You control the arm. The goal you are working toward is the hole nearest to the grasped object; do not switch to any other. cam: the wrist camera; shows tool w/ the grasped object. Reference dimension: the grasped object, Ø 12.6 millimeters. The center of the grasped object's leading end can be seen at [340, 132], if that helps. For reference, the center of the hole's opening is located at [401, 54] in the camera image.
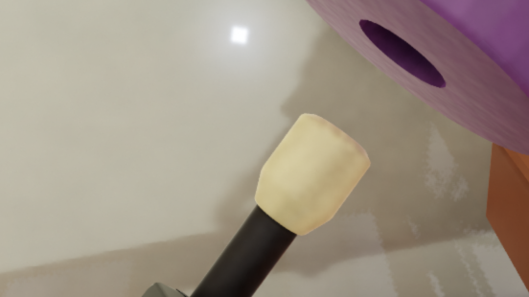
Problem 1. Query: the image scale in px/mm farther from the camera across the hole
1.4
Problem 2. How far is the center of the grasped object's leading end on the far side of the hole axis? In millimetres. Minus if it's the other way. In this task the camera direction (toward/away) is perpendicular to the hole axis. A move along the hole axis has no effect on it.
0
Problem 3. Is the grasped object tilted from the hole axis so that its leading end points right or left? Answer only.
Left
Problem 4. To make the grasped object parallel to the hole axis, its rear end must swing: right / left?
Left
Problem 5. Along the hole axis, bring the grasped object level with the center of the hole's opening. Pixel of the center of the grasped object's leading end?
[402, 55]
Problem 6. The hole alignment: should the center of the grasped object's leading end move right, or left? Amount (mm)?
0 mm
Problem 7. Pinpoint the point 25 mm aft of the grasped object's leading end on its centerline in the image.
[240, 268]
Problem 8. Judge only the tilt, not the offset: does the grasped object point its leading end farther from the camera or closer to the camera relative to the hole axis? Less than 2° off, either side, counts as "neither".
Farther
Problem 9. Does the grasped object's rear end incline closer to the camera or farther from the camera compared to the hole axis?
Closer
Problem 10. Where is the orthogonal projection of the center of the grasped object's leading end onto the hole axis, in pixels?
[339, 131]
